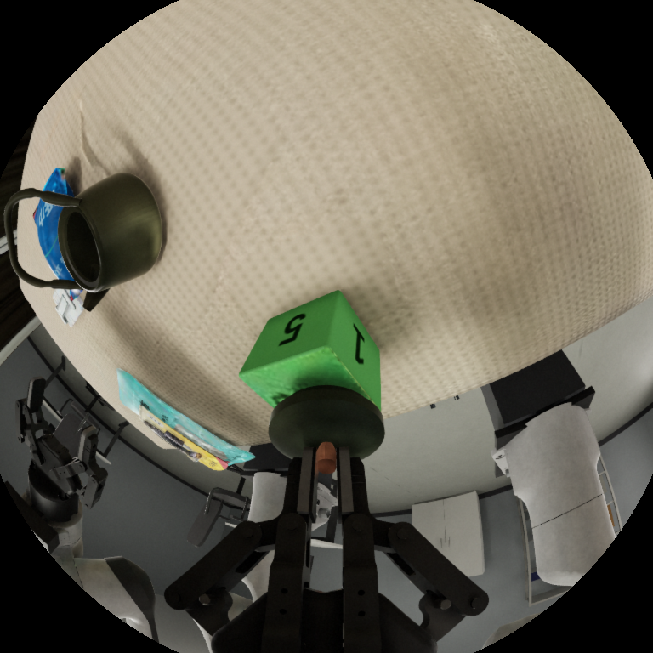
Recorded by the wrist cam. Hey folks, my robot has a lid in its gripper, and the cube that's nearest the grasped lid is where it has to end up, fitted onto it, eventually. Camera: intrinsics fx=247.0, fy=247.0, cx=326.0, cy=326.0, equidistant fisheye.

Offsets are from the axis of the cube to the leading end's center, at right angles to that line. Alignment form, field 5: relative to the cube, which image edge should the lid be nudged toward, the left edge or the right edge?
Left edge
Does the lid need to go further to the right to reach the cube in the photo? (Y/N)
N
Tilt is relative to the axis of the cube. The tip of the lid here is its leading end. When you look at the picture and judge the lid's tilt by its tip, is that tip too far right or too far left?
The tip is too far left.
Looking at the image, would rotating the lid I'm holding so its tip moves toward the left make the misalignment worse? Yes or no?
Yes
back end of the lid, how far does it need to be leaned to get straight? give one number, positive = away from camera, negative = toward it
+8°
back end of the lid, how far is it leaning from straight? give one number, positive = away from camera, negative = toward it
-8°
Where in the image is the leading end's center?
[326, 419]
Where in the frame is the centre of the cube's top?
[309, 397]
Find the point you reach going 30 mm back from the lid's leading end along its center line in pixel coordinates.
[325, 461]
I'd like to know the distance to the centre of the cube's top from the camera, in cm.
15.7 cm
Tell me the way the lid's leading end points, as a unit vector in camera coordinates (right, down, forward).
[0.02, -0.48, 0.88]
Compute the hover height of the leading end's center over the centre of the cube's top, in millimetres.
12 mm
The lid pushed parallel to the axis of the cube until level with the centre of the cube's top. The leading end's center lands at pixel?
[329, 403]
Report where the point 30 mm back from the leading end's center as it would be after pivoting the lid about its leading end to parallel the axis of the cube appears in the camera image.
[319, 464]
